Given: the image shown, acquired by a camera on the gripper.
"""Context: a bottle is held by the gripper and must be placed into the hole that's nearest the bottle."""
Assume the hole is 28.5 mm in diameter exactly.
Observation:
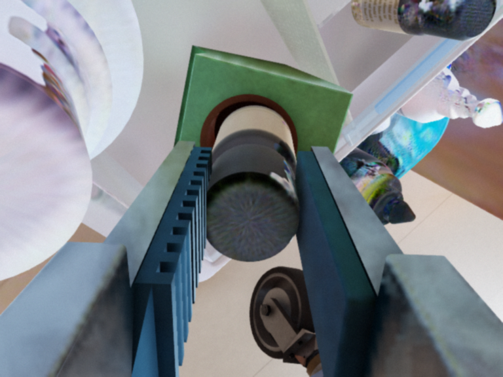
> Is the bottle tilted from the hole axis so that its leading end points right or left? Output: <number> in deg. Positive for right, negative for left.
-2

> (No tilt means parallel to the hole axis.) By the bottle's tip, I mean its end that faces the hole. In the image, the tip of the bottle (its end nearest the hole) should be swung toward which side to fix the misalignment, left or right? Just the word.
right

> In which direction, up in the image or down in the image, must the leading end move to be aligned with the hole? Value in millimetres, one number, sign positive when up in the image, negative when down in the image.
-2

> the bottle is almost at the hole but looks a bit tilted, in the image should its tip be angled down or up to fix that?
its tip should be angled down.

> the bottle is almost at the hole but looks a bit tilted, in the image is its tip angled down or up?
its tip is angled up.

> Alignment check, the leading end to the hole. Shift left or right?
left

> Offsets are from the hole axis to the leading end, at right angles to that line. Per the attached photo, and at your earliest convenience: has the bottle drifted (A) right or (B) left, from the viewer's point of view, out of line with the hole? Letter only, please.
A

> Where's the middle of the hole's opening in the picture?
(248, 144)

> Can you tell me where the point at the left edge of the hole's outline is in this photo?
(206, 143)

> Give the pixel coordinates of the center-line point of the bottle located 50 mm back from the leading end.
(250, 203)

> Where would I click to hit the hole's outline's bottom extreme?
(248, 184)

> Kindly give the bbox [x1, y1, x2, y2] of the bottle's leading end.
[217, 104, 291, 175]

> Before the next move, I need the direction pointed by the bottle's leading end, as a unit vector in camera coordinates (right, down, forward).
[0.03, -0.38, 0.93]

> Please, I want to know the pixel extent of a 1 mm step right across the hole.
3.0

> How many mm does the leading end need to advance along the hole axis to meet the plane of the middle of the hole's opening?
Can't tell exactly when looking along the axis: roughly 0 to 9 mm. A side view would settle it.

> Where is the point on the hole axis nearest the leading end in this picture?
(248, 146)

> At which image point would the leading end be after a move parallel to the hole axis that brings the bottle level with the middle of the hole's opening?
(255, 139)
